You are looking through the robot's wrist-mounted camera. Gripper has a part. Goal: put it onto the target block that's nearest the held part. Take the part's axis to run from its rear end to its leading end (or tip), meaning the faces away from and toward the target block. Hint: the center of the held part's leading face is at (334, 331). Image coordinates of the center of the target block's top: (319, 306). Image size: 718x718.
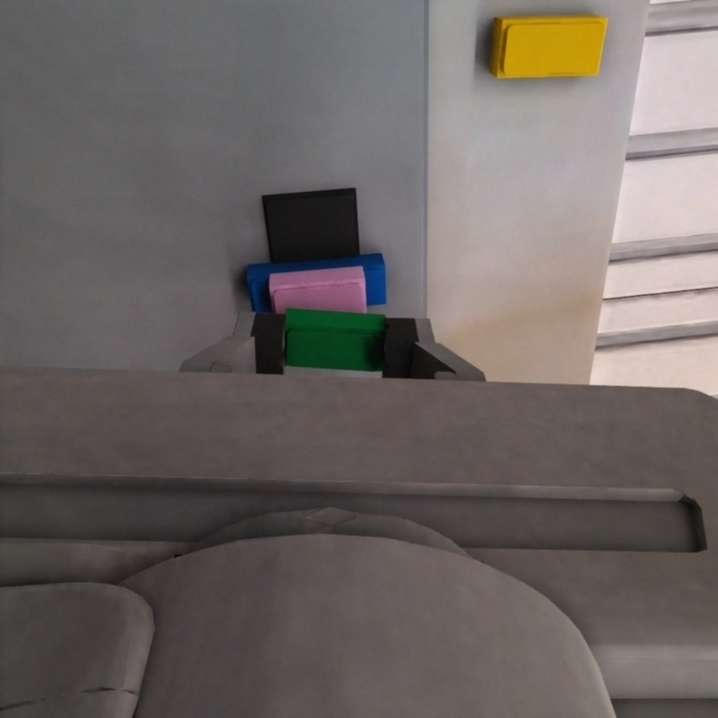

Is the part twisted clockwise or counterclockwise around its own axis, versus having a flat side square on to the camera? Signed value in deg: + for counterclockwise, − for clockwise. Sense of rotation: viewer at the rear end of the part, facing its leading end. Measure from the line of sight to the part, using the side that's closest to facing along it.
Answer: -2
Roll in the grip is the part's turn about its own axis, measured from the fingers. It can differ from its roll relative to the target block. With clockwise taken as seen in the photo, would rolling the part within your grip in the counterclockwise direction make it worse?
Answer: No
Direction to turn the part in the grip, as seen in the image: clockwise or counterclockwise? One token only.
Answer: counterclockwise
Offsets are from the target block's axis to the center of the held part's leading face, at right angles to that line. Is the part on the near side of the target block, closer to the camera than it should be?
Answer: No
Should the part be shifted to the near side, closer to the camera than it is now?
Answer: Yes
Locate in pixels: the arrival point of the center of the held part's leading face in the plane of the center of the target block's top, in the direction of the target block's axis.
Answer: (332, 315)
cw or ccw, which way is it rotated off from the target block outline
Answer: cw
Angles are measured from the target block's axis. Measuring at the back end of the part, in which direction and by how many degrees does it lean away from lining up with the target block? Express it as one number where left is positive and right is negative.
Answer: +5°
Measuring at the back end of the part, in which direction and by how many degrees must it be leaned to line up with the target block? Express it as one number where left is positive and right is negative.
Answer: -5°
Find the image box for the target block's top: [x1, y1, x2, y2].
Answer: [272, 283, 364, 328]
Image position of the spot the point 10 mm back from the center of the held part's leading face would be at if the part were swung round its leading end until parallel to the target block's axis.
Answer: (336, 348)
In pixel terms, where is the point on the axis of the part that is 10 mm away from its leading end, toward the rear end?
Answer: (334, 349)
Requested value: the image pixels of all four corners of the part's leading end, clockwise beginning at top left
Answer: (286, 307), (386, 314), (380, 355), (285, 348)
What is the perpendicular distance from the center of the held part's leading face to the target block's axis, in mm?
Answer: 6
